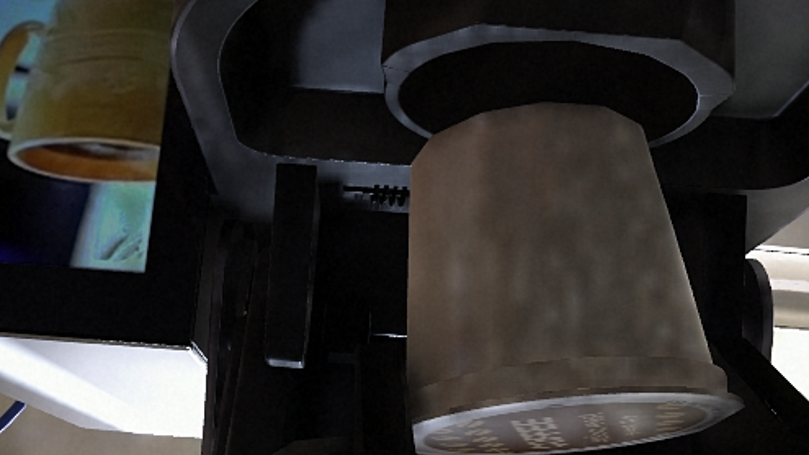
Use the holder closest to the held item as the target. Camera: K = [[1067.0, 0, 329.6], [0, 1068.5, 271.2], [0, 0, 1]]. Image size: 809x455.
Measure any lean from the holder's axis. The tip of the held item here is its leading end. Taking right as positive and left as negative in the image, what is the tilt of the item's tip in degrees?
-9°
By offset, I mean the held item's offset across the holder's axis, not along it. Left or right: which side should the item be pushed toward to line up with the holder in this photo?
right
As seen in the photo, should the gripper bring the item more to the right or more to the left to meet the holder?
It should bring it more to the right.
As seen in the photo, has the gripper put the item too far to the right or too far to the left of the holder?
It has put it too far to the left.
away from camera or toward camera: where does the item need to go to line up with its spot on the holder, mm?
toward camera, 2.1 mm
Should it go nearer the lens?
Yes
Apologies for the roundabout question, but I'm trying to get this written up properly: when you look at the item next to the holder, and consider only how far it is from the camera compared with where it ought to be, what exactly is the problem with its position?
It's too far from the camera
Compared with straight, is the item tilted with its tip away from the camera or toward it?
It's tilted with its tip away from the camera.
